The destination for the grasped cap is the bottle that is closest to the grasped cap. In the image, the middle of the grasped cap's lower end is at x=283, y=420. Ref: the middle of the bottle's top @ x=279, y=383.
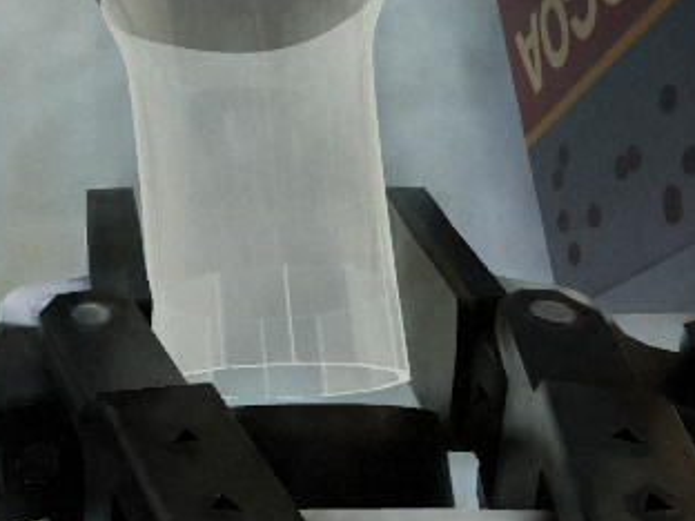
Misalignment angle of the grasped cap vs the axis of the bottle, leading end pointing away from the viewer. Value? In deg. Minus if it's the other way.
0
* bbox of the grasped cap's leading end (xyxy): [132, 403, 440, 433]
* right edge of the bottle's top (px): x=411, y=378
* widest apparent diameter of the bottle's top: 260 px
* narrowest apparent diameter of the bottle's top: 34 px
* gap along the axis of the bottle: 4.9 mm
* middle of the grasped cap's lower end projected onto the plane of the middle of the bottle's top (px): x=279, y=381
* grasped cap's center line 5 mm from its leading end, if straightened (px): x=286, y=460
